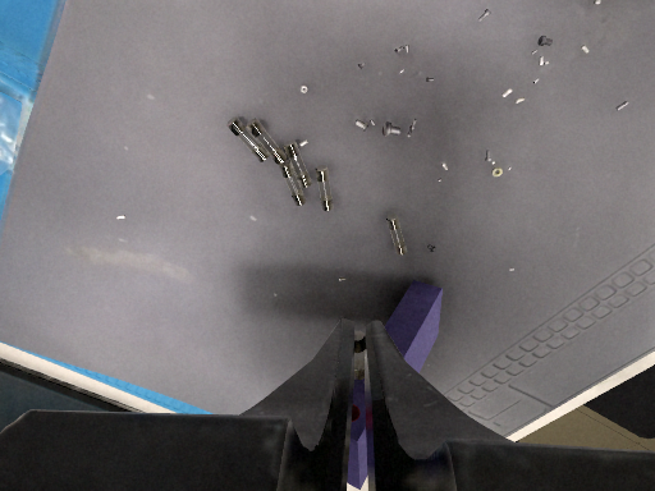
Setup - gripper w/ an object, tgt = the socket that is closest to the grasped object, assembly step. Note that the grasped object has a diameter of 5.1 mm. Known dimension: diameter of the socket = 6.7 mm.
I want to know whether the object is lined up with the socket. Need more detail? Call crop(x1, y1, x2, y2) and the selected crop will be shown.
crop(280, 320, 430, 470)
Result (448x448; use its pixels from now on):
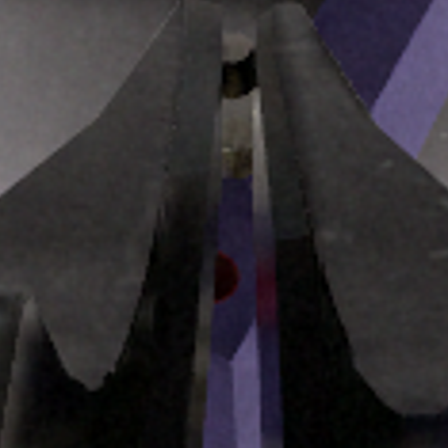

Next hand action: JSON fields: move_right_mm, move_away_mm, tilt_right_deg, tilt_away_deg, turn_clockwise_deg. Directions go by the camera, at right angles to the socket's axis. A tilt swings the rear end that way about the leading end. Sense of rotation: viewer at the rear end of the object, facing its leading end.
{"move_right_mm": -3.9, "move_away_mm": -5.1, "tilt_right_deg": 0, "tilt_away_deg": 0, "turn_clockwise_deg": 0}

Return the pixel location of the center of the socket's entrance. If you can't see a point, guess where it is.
(208, 276)

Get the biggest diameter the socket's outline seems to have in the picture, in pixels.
56

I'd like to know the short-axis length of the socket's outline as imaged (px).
49

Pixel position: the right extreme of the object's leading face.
(257, 163)

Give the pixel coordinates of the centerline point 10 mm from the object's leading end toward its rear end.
(233, 106)

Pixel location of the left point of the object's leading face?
(213, 165)

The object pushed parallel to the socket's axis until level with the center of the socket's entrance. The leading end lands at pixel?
(238, 238)

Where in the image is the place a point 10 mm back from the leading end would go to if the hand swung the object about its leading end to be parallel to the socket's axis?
(232, 106)
